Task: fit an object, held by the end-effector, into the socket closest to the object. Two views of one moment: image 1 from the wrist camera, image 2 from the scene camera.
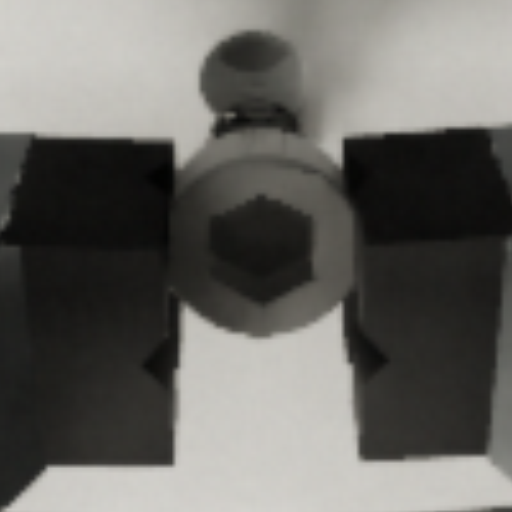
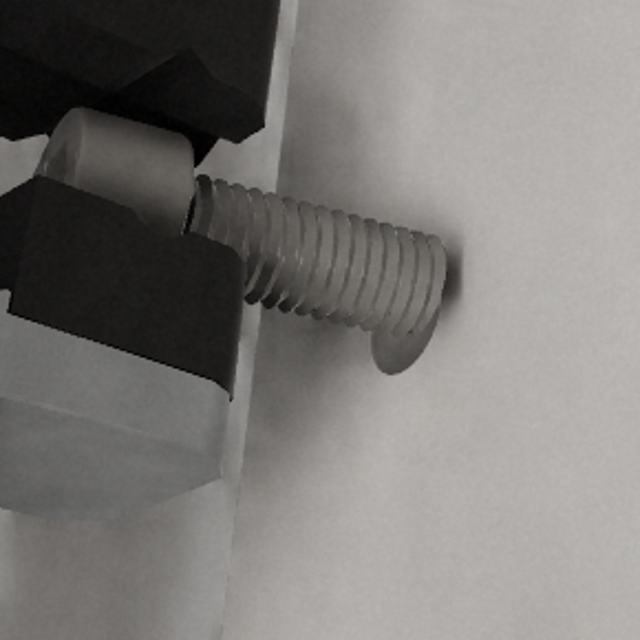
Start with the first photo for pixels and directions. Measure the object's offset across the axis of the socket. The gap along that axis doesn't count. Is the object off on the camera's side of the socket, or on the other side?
the other side
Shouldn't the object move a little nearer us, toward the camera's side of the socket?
Yes
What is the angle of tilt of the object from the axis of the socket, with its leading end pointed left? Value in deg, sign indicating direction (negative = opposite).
0
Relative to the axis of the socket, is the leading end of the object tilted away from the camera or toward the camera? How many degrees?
Away, 10°
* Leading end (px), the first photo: (256, 144)
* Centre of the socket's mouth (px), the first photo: (253, 80)
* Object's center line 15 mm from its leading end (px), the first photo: (259, 193)
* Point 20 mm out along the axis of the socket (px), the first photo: (257, 182)
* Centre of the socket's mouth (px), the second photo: (404, 317)
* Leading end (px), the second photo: (421, 287)
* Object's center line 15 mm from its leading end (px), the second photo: (231, 241)
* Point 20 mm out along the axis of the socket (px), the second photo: (175, 241)
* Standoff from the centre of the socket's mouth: 2.2 mm
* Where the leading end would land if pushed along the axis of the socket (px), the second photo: (444, 295)
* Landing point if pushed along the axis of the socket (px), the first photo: (255, 134)
